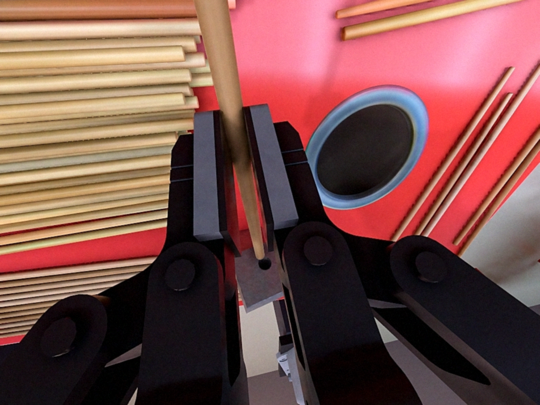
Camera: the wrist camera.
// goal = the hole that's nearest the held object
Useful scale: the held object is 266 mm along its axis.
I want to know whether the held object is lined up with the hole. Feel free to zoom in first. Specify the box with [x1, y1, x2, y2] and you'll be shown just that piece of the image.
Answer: [200, 210, 300, 310]
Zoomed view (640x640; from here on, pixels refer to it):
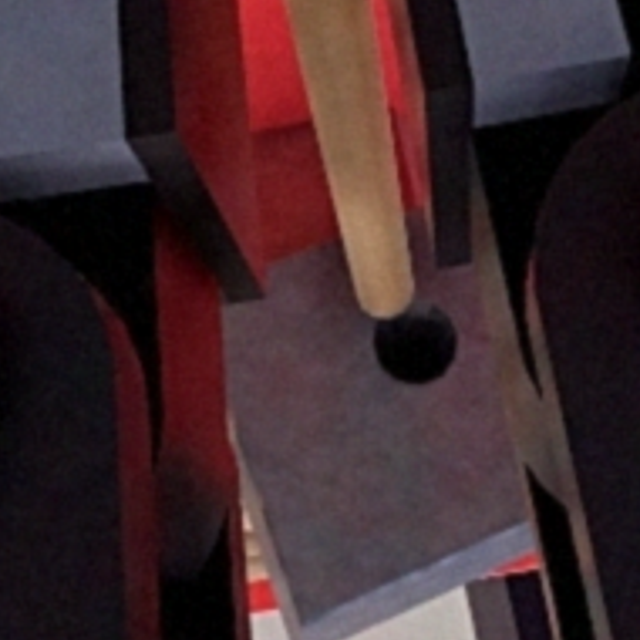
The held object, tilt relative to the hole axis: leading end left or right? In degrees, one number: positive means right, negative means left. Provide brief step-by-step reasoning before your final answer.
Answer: Leading end at (385, 291)
50 mm back along its center line: (348, 104)
If it were straight, that would be at (424, 110)
The difference has a component of 74.6 px left
At about 11.34 px/mm, that's 74.6 / 11.34 = 6.6 mm
Its back end leans asin(6.6 / 50) = 8° that way, so its leading end points right
Answer: 8
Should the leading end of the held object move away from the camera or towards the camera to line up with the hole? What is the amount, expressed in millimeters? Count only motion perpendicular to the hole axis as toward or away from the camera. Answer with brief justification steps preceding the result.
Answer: Leading end at (385, 291), hole at (415, 341)
Gap along the axis ≈ 2.1 mm
Pushed straight in, it lands at (383, 296)
Its miss has a component of 34.7 px away from the camera
Scale that way ≈ 8.3 px/mm
Offset = 34.7 / 8.3 = 4.2 mm
Answer: towards, 4.2 mm
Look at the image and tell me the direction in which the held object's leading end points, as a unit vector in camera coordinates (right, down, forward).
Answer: [0.03, 0.53, 0.85]
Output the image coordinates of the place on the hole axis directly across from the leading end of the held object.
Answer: (417, 336)
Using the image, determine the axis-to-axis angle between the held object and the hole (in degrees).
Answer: 8°
